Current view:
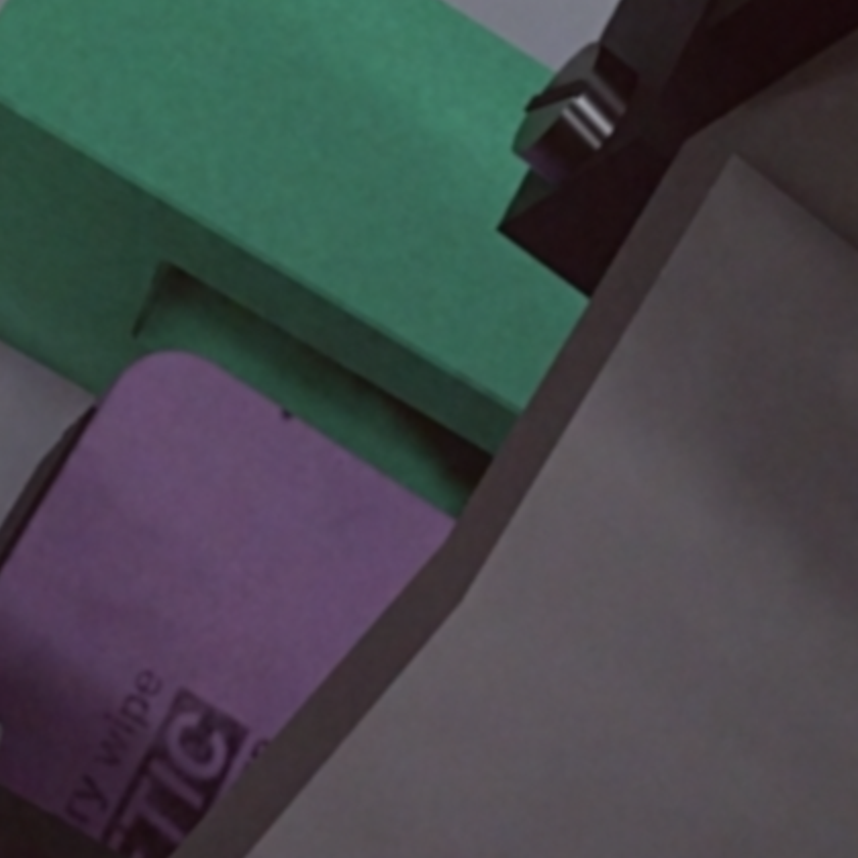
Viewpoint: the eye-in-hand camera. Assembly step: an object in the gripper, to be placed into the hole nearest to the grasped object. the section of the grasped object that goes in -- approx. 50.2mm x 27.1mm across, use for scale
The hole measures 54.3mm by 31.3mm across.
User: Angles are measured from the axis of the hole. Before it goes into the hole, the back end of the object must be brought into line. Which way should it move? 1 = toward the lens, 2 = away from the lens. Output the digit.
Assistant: 2

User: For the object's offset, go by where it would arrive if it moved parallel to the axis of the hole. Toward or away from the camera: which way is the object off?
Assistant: Toward the camera

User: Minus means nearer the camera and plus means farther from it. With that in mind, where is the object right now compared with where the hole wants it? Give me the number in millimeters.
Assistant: -23.0 mm

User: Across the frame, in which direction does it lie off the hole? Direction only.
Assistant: right

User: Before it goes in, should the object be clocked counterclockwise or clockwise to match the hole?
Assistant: counterclockwise
